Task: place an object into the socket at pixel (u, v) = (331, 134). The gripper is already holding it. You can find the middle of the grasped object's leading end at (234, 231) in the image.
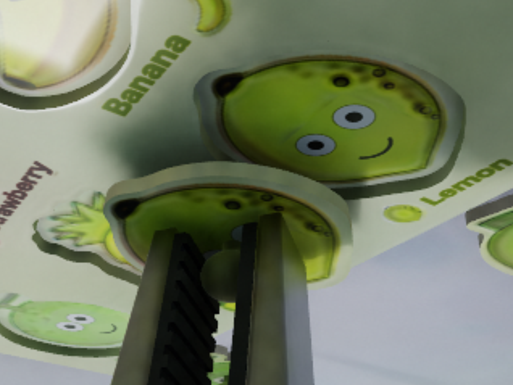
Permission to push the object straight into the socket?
No. Tilt the object's tail end 4 degrees away from the camera, pivoting on its leading end. Move the object 19.1 mm right and 23.1 mm toward the camera. Then push it straight in.
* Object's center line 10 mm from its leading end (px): (232, 274)
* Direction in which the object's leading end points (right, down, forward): [0.00, -0.75, 0.66]
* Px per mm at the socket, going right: 5.1
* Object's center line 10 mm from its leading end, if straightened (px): (231, 276)
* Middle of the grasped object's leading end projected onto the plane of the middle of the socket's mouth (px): (237, 190)
